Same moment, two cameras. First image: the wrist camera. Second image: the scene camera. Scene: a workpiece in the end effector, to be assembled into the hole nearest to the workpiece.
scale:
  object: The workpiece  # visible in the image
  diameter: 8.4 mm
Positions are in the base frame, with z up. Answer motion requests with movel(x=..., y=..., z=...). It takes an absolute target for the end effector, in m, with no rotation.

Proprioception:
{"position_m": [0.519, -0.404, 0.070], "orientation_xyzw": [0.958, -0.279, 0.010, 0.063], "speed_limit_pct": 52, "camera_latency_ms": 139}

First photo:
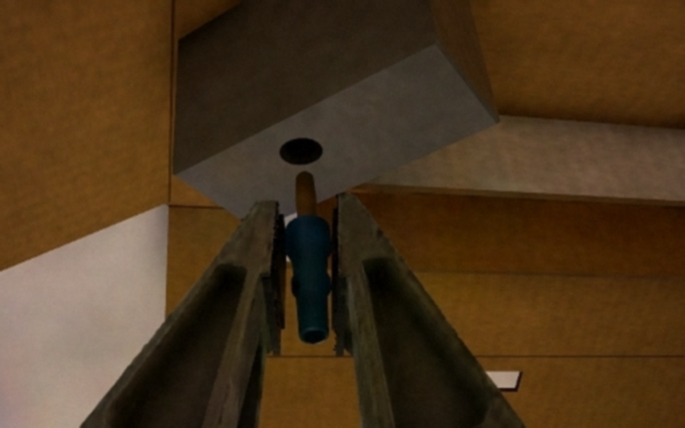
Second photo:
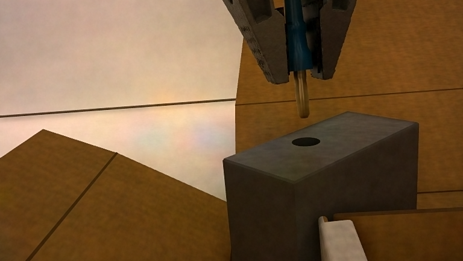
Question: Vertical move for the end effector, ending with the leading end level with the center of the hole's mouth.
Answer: movel(x=0.519, y=-0.404, z=0.063)
